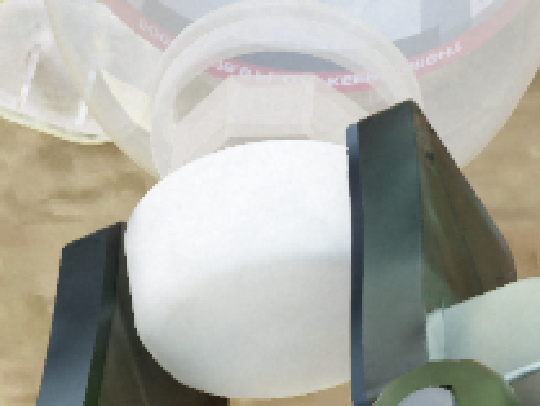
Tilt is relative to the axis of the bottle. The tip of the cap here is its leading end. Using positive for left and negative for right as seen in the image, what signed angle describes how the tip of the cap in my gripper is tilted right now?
13°
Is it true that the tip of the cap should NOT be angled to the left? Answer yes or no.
yes
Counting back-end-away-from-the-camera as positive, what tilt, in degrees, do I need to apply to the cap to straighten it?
-13 degrees
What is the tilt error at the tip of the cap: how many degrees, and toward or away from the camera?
13° toward the camera
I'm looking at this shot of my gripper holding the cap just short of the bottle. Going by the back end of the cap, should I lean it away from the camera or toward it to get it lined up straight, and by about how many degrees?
Toward the camera, 13°
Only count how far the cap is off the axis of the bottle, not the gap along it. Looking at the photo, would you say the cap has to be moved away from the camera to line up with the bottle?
Yes
